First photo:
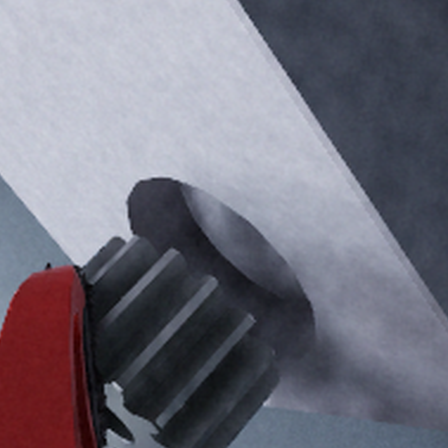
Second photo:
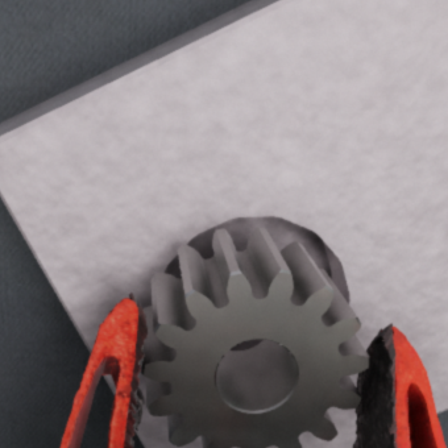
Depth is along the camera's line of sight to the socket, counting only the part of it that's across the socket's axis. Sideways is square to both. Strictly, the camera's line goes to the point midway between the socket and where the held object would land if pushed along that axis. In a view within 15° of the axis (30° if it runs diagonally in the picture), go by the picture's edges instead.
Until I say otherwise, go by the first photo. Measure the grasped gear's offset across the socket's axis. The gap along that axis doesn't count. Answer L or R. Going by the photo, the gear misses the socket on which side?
R
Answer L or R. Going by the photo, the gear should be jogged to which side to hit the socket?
L
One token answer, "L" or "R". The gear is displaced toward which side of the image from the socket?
R
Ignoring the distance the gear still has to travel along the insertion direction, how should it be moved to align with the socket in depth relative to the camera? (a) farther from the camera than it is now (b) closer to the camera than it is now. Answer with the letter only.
b
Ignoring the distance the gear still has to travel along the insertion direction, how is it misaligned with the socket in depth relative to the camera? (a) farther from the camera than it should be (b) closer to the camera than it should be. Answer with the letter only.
a
